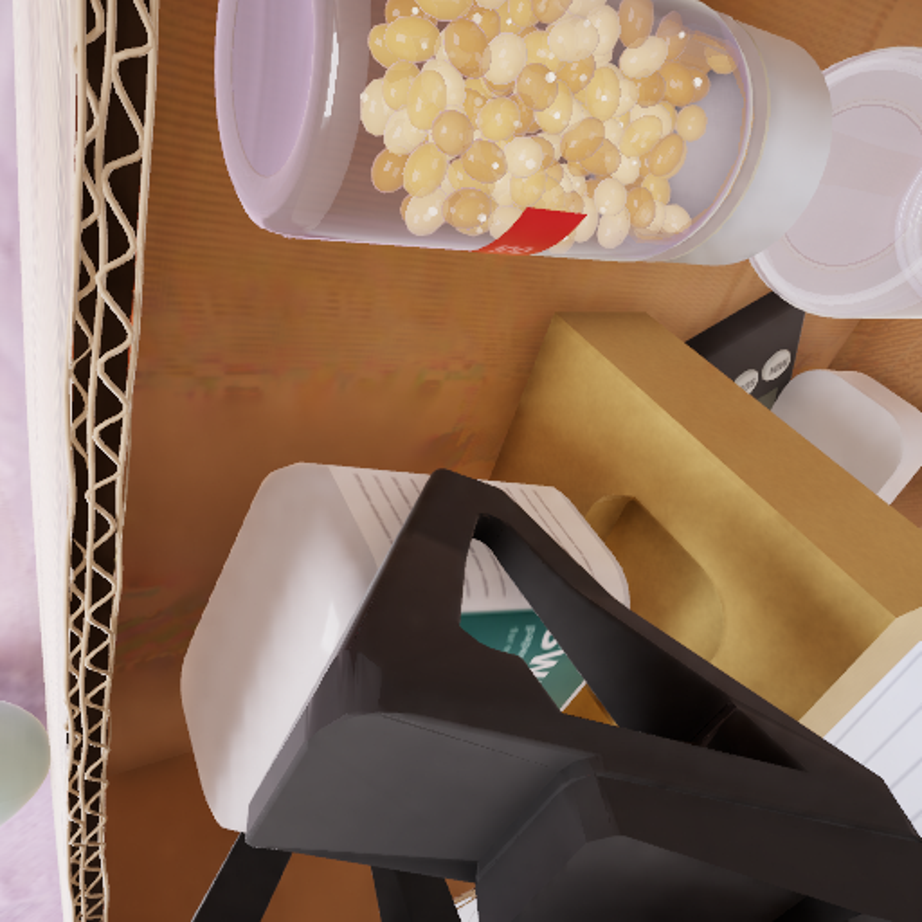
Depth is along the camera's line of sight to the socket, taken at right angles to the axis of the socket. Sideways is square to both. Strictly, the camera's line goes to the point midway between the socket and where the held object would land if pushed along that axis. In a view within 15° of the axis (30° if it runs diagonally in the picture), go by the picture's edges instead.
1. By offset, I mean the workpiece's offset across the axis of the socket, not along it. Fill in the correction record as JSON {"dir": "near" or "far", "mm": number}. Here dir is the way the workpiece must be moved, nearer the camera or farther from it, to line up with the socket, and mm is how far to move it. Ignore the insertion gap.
{"dir": "near", "mm": 5.7}

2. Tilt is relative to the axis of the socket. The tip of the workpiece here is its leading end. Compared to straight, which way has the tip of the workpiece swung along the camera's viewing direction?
Away from the camera

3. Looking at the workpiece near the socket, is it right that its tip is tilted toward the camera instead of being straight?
No

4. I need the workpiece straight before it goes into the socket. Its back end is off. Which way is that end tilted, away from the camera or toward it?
Toward the camera.

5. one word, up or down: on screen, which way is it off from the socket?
up

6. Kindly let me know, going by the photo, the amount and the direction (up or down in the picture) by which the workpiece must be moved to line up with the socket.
Down, 7.4 mm

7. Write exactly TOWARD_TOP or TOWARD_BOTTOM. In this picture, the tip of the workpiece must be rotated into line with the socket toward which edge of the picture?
TOWARD_TOP
